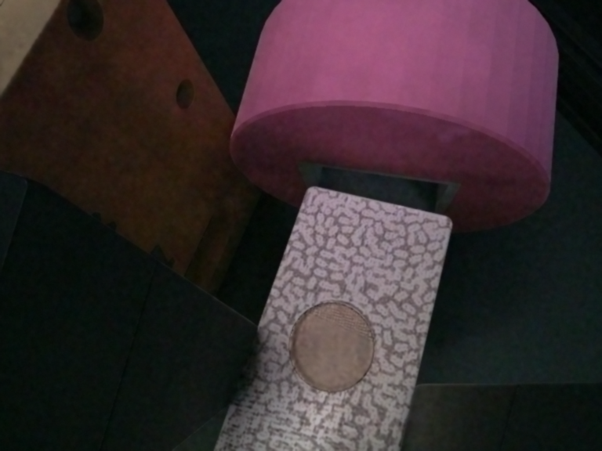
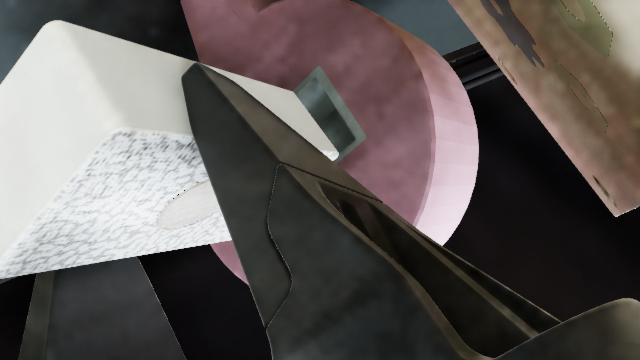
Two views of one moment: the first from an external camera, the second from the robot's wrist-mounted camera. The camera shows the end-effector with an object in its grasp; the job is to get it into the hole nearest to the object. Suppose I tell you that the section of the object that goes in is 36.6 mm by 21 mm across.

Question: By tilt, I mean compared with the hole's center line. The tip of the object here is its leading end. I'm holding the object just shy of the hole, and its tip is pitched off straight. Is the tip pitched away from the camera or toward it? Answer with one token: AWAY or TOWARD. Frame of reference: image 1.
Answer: AWAY
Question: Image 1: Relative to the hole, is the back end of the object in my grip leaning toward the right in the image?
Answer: No
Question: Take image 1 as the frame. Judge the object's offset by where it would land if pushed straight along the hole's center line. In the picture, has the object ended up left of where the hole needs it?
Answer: No
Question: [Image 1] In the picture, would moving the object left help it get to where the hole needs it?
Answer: Yes
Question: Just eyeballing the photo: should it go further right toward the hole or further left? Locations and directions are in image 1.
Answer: It should go further left.
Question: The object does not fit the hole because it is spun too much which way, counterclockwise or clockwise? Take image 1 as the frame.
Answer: counterclockwise
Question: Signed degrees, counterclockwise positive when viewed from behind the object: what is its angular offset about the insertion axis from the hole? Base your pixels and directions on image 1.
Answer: +3
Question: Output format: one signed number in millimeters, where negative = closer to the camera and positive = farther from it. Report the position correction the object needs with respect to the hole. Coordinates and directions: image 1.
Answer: 4.7
